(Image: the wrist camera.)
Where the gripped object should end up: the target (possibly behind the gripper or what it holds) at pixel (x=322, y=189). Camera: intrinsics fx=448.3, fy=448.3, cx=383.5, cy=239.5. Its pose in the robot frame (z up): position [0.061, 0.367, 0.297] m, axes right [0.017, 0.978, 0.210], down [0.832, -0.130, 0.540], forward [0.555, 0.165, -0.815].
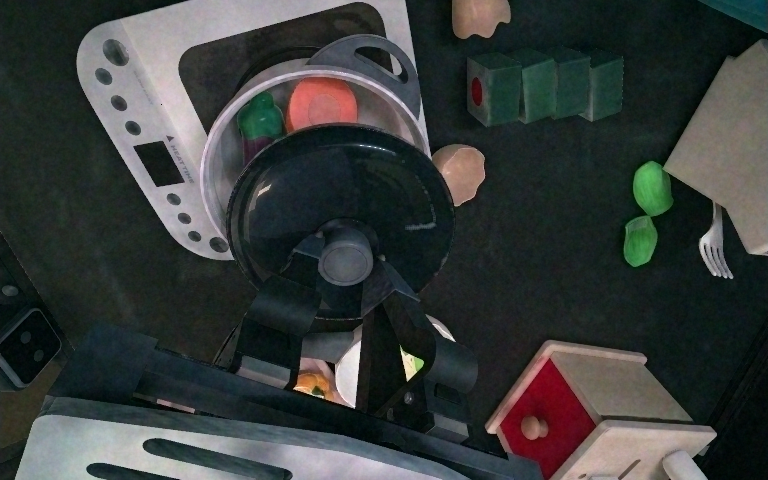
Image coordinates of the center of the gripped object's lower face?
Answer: [343, 229]
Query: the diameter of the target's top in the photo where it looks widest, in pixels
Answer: 233 px
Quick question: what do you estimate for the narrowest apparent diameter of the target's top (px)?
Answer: 210 px
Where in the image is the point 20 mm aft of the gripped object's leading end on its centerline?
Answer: [344, 252]
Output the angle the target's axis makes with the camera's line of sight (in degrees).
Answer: 27°
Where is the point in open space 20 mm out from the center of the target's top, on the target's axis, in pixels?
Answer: [326, 208]
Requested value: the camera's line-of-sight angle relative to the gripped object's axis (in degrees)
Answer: 32°
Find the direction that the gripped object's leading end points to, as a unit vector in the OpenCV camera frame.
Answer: [-0.09, -0.56, 0.83]
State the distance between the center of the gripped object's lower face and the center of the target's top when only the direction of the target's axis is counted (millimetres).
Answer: 9.6 mm
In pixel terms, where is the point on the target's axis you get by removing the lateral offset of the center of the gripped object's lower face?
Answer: [324, 197]
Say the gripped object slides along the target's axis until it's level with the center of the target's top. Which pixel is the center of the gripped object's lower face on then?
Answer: [341, 220]
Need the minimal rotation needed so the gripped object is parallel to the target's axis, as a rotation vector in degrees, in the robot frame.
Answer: [-7, 0, 0]
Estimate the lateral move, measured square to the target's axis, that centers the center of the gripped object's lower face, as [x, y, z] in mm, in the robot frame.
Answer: [-19.8, -8.1, 0.0]
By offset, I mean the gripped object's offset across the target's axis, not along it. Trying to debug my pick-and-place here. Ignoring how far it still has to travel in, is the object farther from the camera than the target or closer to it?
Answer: Farther
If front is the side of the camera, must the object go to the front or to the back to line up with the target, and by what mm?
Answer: To the front, 20.7 mm.
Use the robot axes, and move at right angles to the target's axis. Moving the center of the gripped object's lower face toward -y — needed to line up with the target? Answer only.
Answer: yes
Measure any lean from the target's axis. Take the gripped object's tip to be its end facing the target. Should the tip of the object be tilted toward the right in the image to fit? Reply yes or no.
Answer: no
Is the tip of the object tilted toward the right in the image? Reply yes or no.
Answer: yes
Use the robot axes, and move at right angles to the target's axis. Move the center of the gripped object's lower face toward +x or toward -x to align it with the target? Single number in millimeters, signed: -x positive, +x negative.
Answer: 19.8
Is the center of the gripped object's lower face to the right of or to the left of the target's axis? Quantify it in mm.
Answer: right, 5.5 mm
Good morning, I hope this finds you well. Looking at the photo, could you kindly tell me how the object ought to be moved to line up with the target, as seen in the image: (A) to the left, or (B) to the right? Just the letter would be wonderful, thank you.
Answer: A
